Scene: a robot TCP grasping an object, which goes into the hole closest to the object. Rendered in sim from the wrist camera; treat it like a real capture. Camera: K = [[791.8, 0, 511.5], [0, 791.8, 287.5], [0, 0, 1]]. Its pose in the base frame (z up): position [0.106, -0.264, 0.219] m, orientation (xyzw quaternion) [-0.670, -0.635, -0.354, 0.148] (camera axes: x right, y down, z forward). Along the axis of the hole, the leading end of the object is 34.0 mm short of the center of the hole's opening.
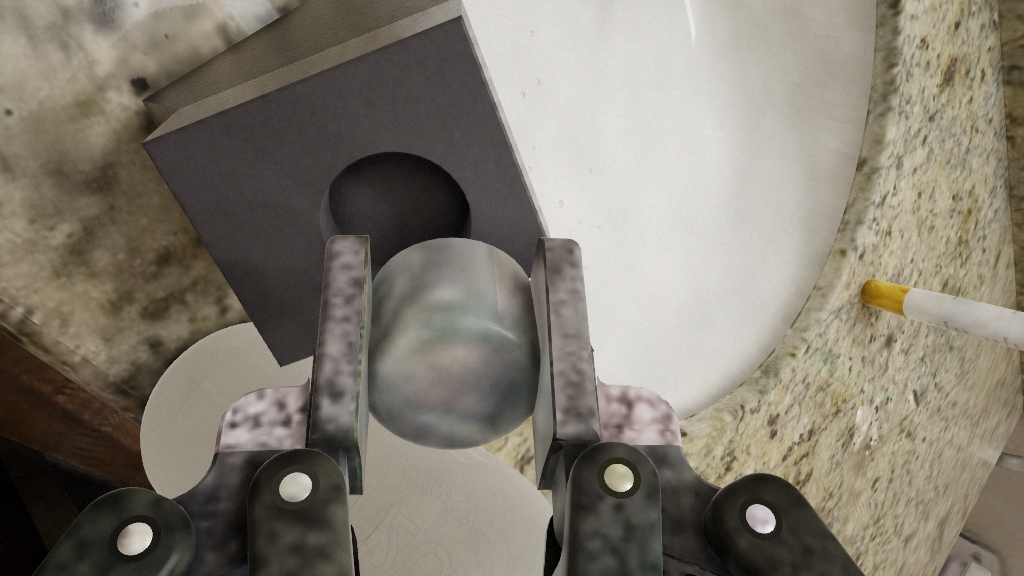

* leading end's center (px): (452, 307)
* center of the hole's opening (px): (396, 224)
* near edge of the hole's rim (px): (400, 151)
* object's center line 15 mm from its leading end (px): (453, 361)
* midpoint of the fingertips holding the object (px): (451, 269)
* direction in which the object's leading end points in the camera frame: [-0.07, -0.60, 0.80]
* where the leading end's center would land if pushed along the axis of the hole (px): (451, 232)
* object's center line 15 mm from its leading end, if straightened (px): (452, 350)
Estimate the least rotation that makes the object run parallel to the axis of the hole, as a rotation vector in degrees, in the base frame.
[1, -7, -5]
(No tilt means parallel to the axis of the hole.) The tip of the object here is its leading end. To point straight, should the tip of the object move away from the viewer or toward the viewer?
away
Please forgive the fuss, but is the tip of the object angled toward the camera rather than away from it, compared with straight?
Yes
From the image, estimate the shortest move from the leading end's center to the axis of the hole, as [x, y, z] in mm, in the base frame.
[-1.4, -9.9, -7.1]
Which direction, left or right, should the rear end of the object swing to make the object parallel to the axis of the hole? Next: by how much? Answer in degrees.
1° left
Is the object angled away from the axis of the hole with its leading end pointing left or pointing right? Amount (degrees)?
1° left
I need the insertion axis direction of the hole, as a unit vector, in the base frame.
[-0.19, 0.59, -0.78]
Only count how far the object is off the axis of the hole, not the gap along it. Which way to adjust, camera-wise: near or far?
Near.
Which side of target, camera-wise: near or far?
Far.
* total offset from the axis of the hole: 12 mm
